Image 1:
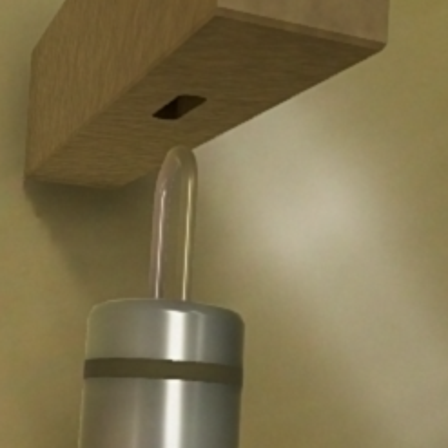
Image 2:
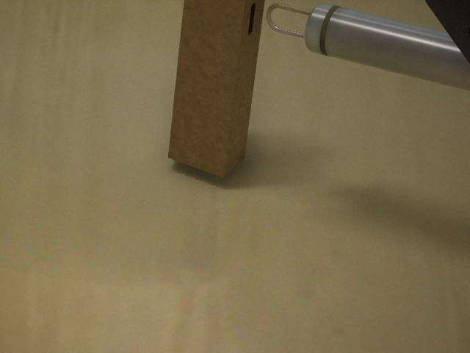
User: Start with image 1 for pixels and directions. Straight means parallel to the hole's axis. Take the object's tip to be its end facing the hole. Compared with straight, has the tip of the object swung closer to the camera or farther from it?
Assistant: farther
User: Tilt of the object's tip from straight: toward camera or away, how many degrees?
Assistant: Away, 6°
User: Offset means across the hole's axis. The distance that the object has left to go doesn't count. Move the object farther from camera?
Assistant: Yes
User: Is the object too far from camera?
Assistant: No
